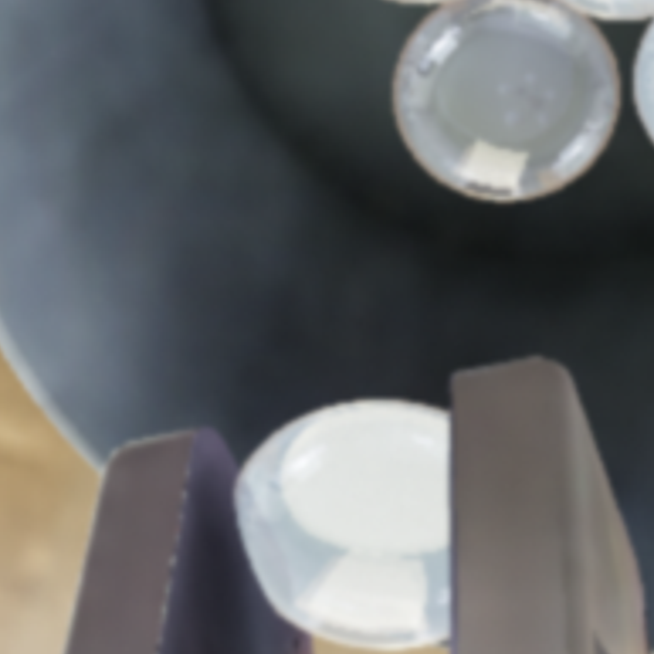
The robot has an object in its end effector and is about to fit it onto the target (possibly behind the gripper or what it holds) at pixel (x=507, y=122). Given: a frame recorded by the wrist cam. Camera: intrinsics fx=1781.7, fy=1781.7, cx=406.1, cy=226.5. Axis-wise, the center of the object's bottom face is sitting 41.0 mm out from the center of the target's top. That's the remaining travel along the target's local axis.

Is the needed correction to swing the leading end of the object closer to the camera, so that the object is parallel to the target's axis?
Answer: no

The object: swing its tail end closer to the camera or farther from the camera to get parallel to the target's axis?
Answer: closer

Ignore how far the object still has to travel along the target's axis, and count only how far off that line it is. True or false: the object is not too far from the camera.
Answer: False

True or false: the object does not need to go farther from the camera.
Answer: True

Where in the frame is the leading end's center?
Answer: (385,485)

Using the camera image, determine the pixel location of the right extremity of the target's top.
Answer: (577,123)

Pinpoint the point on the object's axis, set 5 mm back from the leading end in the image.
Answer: (382,545)

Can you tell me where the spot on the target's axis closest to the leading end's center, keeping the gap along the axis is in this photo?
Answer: (520,389)

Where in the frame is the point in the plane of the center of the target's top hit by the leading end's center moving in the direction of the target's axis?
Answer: (406,200)
